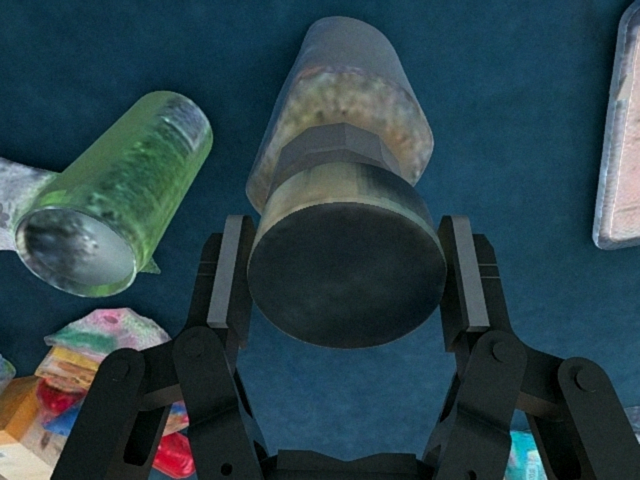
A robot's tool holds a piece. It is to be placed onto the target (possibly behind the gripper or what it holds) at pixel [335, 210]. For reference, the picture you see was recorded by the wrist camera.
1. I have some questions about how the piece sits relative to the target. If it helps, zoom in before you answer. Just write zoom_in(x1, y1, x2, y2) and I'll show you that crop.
zoom_in(180, 90, 450, 360)
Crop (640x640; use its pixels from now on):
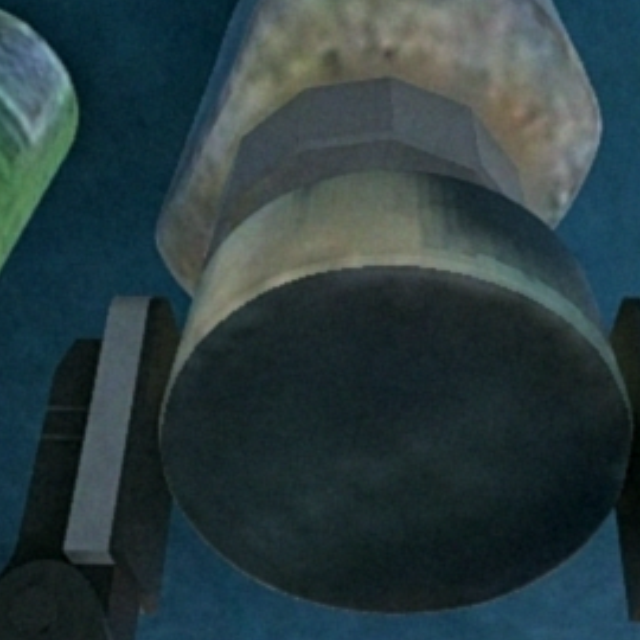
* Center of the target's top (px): (368, 284)
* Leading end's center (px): (390, 354)
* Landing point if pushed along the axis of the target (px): (389, 282)
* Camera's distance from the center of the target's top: 16.6 cm
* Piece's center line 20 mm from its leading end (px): (392, 443)
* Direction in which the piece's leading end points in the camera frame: [0.04, -0.59, 0.80]

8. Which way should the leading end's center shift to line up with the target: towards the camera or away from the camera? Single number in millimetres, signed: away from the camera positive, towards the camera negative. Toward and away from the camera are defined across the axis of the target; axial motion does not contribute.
0.4
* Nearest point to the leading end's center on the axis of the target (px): (367, 356)
